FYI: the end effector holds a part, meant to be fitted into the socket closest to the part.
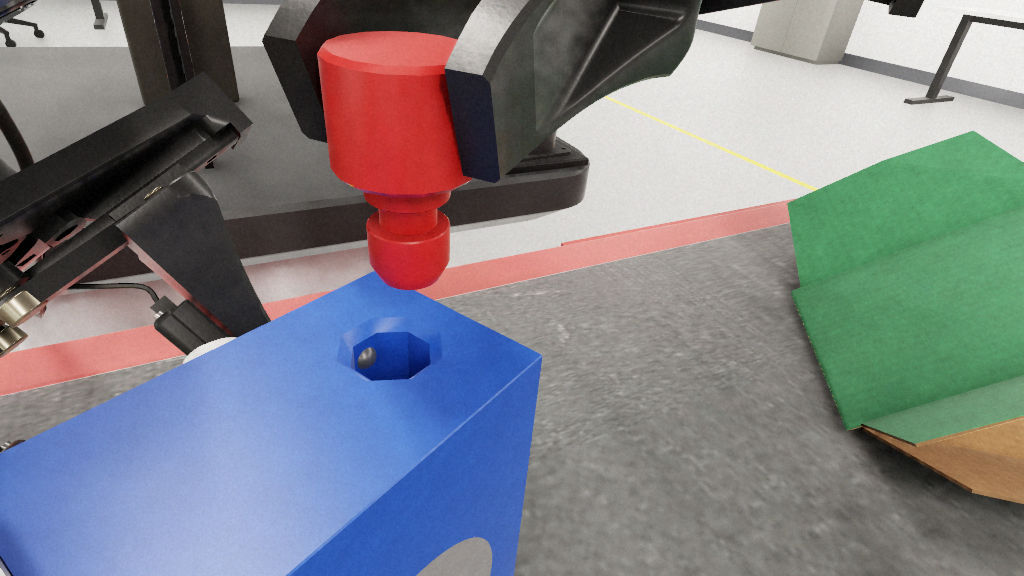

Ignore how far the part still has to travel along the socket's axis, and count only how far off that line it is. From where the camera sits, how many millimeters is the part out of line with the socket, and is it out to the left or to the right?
5 mm, to the right
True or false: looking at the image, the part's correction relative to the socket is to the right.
False
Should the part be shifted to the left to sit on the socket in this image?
Yes
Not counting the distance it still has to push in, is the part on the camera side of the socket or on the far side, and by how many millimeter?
On the far side, 1 mm.
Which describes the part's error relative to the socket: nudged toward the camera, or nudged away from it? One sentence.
It's nudged away from the camera.
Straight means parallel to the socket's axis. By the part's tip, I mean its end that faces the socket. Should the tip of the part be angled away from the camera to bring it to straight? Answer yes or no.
no
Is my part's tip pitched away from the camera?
Yes.
